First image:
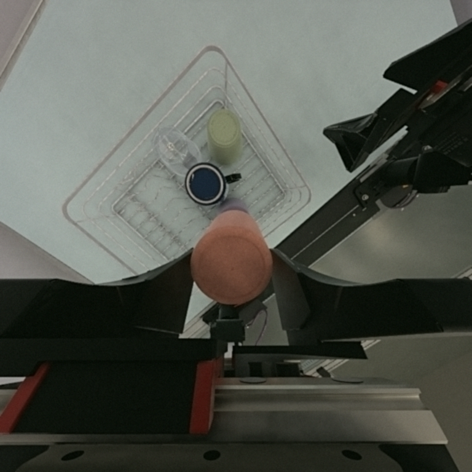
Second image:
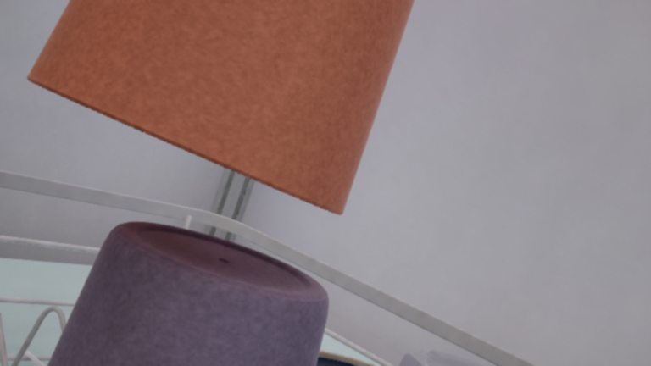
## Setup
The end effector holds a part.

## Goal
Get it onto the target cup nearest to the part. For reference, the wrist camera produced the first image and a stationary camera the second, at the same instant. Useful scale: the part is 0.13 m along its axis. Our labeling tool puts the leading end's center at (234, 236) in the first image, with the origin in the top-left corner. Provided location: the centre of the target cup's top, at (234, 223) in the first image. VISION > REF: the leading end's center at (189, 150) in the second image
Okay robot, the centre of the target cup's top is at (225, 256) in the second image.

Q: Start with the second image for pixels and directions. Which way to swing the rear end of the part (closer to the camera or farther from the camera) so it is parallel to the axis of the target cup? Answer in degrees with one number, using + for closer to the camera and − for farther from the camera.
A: 3

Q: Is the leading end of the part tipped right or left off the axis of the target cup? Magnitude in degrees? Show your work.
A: Leading end at (189, 150)
30 mm back along its center line: (235, 45)
If it were straight, that would be at (226, 41)
The difference has a component of 10.2 px right
At about 3.86 px/mm, that's 10.2 / 3.86 = 2.6 mm
Its rear end leans asin(2.6 / 30) = 5° that way, so its leading end points left
=> Left, 5°

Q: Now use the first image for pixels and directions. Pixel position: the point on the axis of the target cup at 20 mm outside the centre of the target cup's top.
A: (235, 225)

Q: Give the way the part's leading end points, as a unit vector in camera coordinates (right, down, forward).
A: [0.01, -0.19, 0.98]

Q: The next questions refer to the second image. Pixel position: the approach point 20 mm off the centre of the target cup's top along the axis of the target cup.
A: (249, 185)

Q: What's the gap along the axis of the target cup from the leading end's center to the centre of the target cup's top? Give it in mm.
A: 23.9 mm

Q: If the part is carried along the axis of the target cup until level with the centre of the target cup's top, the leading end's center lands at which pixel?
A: (161, 235)

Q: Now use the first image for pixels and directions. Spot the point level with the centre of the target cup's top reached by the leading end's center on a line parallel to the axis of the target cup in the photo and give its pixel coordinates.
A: (233, 232)

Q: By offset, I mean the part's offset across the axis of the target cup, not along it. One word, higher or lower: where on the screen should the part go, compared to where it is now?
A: higher
